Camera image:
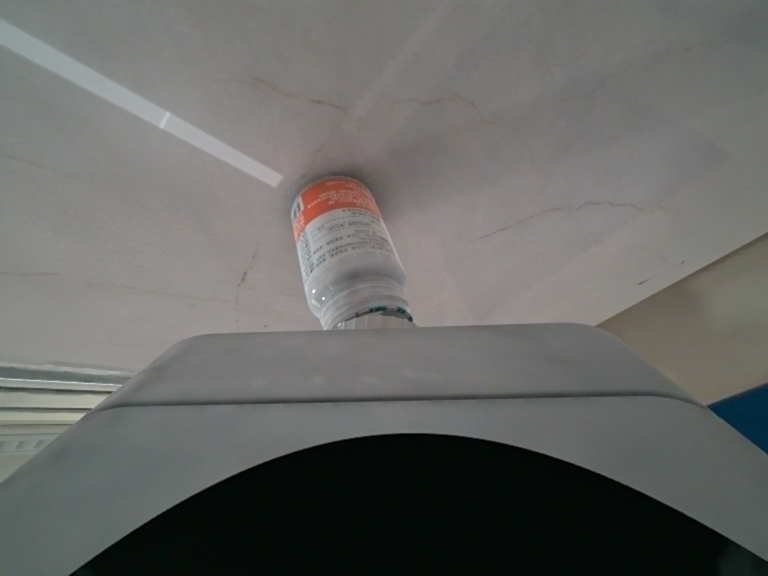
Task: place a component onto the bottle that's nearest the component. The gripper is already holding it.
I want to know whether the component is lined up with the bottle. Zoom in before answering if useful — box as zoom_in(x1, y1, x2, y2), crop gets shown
zoom_in(290, 250, 460, 420)
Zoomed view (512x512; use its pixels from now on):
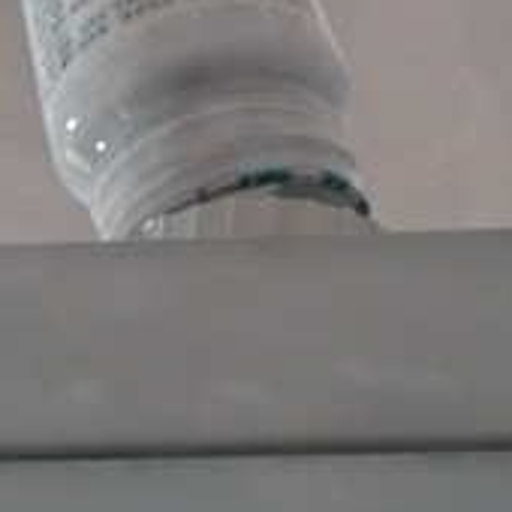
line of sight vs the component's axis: 55°
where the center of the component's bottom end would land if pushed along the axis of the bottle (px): (250, 247)
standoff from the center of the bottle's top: 8.1 mm
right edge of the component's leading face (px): (434, 287)
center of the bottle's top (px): (245, 254)

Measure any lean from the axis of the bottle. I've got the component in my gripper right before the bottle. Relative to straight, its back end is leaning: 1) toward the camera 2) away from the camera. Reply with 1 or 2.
1
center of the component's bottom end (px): (267, 301)

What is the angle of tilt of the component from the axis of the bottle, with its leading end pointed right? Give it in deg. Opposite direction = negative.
15

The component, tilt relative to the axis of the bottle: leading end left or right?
right

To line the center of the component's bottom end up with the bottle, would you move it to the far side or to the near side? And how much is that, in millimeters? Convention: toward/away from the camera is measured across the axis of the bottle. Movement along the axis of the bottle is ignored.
1.4 mm to the far side
